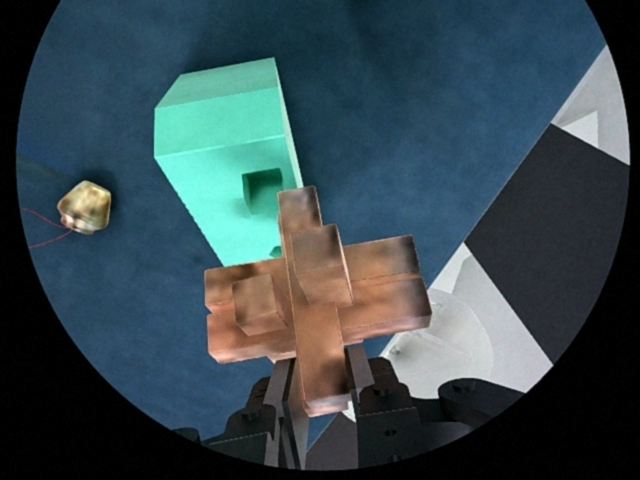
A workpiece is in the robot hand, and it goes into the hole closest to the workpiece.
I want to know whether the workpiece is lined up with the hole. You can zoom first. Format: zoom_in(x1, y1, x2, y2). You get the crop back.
zoom_in(160, 80, 540, 460)
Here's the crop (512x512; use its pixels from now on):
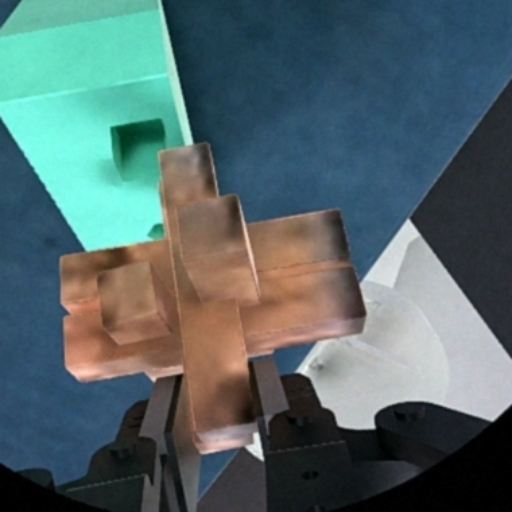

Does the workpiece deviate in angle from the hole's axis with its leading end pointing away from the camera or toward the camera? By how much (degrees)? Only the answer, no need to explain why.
1° away

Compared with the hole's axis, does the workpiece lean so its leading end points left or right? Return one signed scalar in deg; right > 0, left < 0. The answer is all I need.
-1
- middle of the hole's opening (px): [140, 152]
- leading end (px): [185, 173]
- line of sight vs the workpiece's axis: 58°
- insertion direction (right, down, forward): [-0.13, -0.87, 0.47]
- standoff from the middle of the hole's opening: 9.8 mm
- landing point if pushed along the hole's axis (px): [181, 144]
